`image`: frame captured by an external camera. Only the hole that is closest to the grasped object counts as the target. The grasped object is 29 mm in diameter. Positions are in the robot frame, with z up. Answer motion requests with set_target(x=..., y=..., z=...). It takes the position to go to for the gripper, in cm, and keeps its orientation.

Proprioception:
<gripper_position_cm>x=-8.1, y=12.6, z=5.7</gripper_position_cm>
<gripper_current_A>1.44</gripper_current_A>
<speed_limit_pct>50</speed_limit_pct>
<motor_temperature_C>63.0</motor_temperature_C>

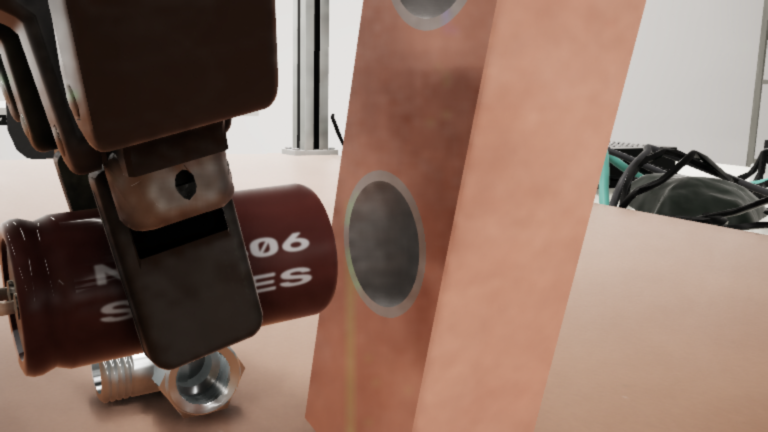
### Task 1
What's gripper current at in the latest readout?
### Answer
1.44 A
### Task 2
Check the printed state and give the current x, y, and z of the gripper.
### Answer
x=-8.1, y=12.6, z=5.7
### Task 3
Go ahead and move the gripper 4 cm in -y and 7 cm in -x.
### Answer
set_target(x=-15.1, y=8.6, z=5.7)
